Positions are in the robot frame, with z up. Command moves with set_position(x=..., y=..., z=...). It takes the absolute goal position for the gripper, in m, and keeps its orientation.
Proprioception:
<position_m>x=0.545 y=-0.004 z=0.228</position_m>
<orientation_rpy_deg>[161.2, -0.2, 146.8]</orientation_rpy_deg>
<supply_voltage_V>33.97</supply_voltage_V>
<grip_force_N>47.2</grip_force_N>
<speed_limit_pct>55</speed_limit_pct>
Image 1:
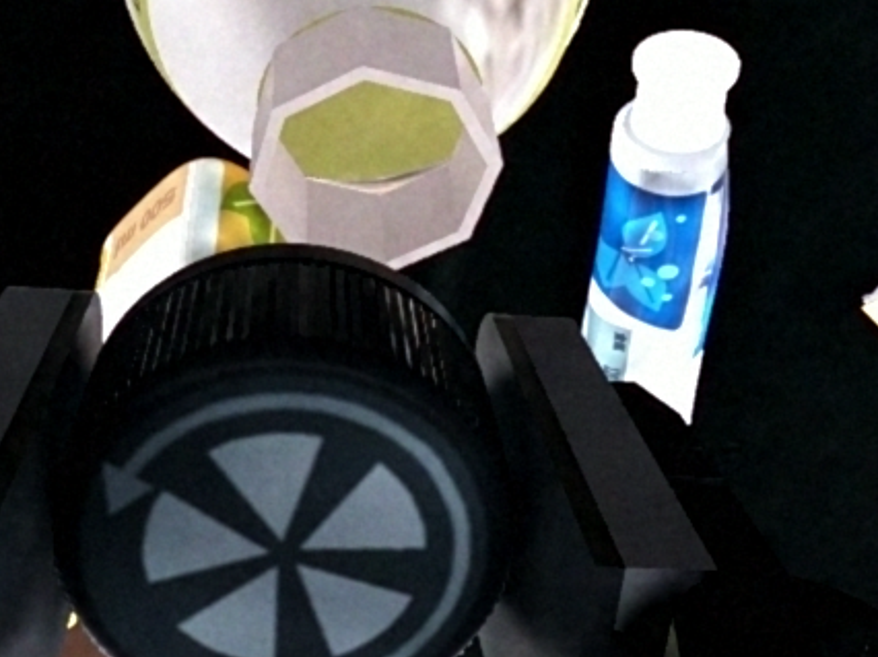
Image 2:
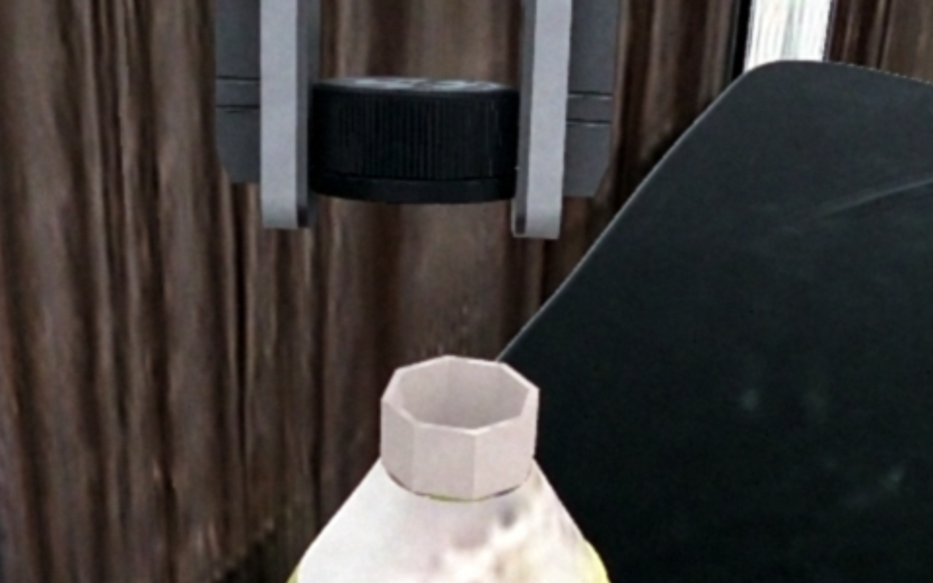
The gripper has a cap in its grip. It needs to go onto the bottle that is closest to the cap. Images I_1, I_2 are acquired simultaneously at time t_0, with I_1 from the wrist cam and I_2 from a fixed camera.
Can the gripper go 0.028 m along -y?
set_position(x=0.545, y=-0.032, z=0.228)

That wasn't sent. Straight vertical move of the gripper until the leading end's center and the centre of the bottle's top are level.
set_position(x=0.545, y=-0.004, z=0.193)

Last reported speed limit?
55%
